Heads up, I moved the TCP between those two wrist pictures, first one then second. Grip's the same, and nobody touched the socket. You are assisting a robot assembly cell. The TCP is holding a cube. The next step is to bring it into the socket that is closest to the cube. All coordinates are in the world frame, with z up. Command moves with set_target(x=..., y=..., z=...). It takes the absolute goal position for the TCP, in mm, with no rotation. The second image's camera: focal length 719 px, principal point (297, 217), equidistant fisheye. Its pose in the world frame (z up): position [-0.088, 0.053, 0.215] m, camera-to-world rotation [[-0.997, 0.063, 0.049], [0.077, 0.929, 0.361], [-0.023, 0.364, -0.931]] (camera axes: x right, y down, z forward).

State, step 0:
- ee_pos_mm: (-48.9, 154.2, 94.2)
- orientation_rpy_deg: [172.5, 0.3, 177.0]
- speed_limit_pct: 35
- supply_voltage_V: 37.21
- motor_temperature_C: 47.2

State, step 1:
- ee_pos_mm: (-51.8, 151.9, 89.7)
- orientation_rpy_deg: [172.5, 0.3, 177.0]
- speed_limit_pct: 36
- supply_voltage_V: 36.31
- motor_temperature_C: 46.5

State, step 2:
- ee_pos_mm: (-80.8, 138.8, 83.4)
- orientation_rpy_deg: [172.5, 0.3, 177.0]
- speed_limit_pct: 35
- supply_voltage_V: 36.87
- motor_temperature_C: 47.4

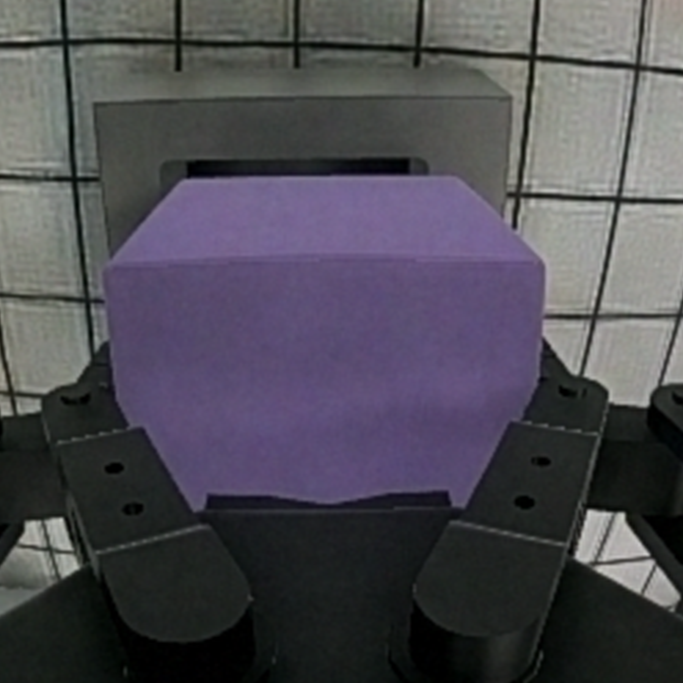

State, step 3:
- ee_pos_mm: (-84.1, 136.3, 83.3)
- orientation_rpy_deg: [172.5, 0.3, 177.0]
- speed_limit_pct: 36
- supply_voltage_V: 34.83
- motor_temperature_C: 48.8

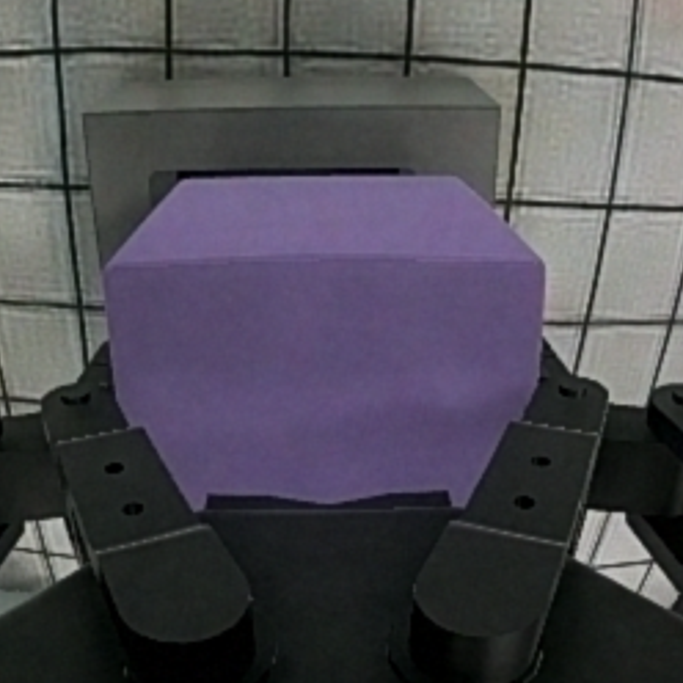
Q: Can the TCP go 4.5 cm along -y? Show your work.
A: Now at (-84.1, 136.3, 83.3)
Move by (0.0, -45.0, 0.0)
x: -84.1 + 0.0 = -84.1
y: 136.3 - 45.0 = 91.3
z: 83.3 + 0.0 = 83.3
=> set_target(x=-84.1, y=91.3, z=83.3)

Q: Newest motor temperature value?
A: 48.8 C

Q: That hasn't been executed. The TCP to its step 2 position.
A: set_target(x=-80.8, y=138.8, z=83.4)

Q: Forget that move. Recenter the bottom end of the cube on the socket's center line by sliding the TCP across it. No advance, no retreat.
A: set_target(x=-73.4, y=139.2, z=83.3)
